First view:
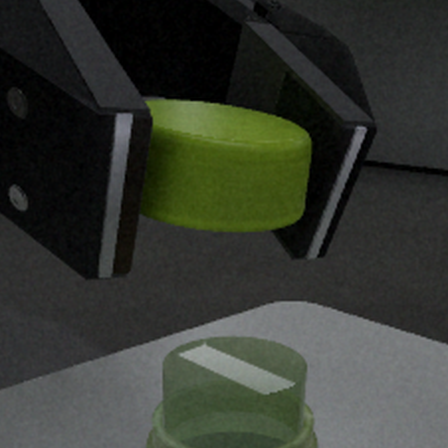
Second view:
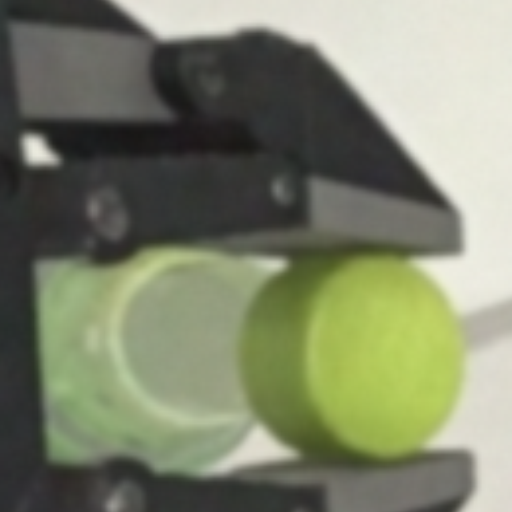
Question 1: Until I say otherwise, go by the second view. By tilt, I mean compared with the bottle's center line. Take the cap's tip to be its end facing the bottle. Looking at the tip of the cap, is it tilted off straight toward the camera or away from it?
Toward

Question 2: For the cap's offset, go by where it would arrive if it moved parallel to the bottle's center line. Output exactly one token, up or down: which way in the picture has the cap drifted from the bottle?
down

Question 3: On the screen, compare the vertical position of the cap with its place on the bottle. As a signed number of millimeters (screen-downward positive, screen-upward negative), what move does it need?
-4 mm

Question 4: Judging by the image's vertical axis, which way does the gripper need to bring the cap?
Up

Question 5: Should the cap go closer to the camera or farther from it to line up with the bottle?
Farther

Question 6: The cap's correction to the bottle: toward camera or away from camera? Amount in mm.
Away from camera, 2 mm.

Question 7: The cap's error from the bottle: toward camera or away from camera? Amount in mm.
Toward camera, 2 mm.
